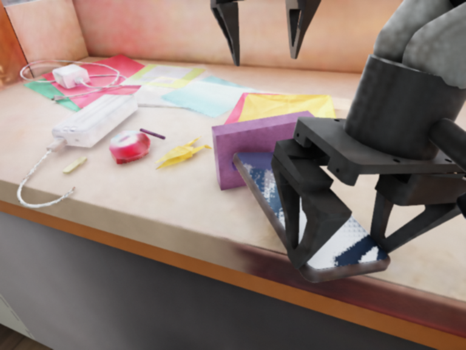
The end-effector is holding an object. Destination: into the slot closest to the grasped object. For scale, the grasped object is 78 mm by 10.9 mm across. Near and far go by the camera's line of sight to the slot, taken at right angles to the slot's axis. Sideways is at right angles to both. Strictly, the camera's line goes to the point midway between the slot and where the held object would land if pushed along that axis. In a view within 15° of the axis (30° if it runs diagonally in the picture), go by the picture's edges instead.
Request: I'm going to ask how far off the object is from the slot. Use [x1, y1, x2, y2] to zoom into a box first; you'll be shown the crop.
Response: [140, 80, 370, 310]
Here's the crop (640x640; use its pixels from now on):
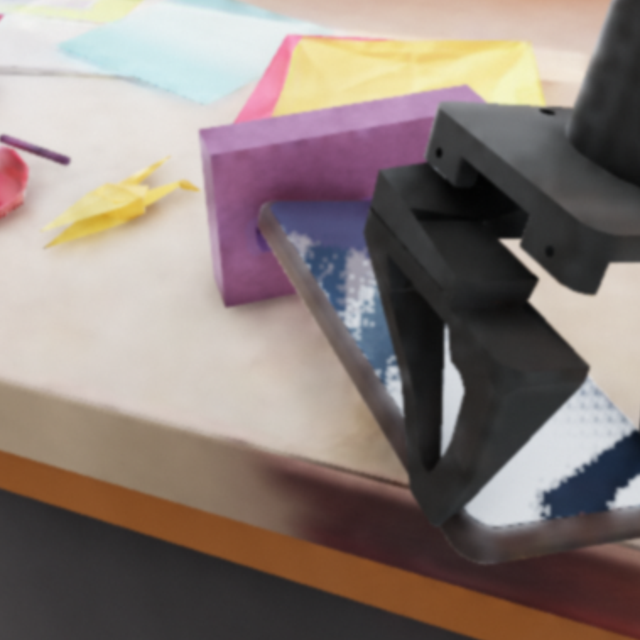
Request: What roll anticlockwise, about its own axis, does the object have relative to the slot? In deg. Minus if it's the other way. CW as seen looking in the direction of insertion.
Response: -14.0
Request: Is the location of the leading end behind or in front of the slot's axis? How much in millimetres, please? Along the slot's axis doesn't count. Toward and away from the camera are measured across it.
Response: in front, 10.7 mm
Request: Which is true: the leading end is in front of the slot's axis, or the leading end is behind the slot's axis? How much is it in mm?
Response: in front, 10.7 mm
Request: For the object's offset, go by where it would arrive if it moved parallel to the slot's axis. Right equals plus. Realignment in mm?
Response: 1.6 mm
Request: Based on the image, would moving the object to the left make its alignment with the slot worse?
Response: Yes
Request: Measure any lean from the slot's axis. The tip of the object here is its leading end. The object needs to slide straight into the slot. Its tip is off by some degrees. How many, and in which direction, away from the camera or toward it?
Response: 3.1 degrees, toward the camera.
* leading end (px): [342, 208]
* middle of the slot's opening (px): [353, 218]
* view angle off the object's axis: 39.4°
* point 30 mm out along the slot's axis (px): [378, 256]
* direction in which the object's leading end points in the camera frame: [-0.32, -0.55, 0.77]
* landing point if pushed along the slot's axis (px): [338, 202]
